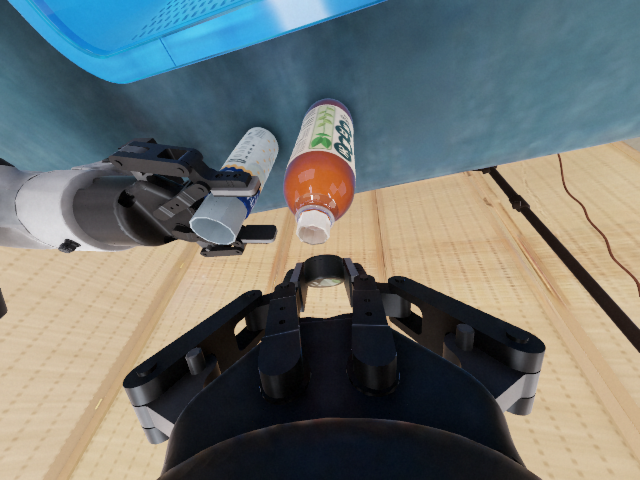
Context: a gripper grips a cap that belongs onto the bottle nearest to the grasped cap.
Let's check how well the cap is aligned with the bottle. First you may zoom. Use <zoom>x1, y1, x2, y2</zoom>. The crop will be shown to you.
<zoom>250, 200, 360, 310</zoom>
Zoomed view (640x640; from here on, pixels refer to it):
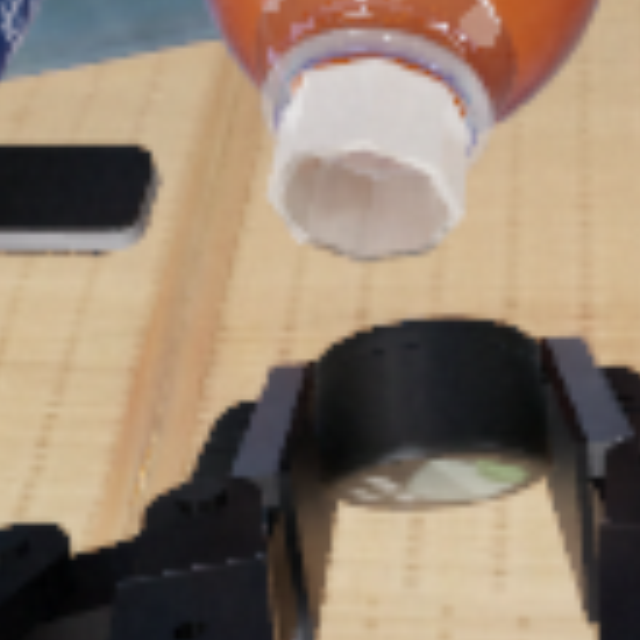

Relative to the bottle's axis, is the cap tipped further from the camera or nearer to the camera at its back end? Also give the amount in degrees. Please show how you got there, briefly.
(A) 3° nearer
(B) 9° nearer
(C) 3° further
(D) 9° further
If it were straight, the cap would be seen about 60° from end-on
It's seen about 69° from end-on
Its back end leans 69 - 60 = 9° further from the camera, so its leading end points nearer to the camera
Answer: D

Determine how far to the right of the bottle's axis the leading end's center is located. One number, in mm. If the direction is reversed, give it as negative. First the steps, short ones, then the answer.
Leading end at (425, 360), bottle at (365, 207)
Gap along the axis ≈ 11.2 mm
Pushed straight on, it lands at (432, 291)
Its miss has a component of 75.8 px to the right
Scale that way ≈ 7.41 px/mm
Offset = 75.8 / 7.41 = 10.2 mm
Answer: 10.2

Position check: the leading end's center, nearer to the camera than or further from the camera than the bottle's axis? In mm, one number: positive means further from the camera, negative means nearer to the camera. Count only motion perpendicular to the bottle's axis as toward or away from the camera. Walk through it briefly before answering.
Leading end at (425, 360), bottle at (365, 207)
Gap along the axis ≈ 11.2 mm
Pushed straight on, it lands at (432, 291)
Its miss has a component of 76.4 px further from the camera
Scale that way ≈ 4.33 px/mm
Offset = 76.4 / 4.33 = 17.6 mm
Answer: 17.6

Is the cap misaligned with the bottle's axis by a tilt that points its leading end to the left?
yes
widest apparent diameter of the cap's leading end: 227 px
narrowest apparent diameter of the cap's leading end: 81 px
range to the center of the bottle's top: 14.0 cm
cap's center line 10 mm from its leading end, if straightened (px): (419, 427)
